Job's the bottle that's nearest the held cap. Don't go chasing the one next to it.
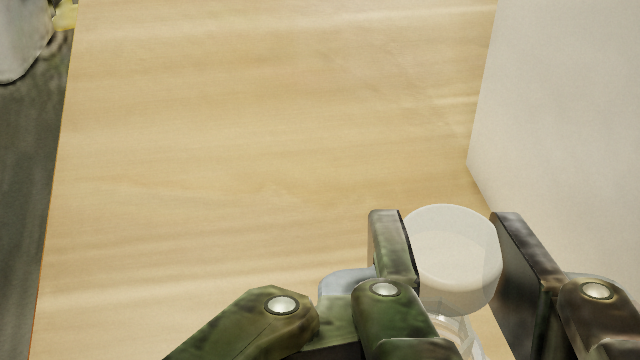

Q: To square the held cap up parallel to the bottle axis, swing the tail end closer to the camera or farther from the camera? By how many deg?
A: farther, 5°
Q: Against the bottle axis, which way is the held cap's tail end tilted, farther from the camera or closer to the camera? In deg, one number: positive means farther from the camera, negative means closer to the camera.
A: -5
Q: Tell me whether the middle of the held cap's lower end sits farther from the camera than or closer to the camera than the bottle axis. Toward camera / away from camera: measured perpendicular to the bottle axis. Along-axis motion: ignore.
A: farther
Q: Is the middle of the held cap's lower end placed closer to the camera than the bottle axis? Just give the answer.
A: no
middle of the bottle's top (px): (433, 326)
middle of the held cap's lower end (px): (443, 271)
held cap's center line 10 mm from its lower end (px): (450, 245)
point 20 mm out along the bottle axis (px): (444, 271)
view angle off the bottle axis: 39°
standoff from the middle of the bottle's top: 13.9 mm
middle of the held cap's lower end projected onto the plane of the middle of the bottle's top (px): (436, 308)
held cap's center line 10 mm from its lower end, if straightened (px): (449, 242)
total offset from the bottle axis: 5.7 mm
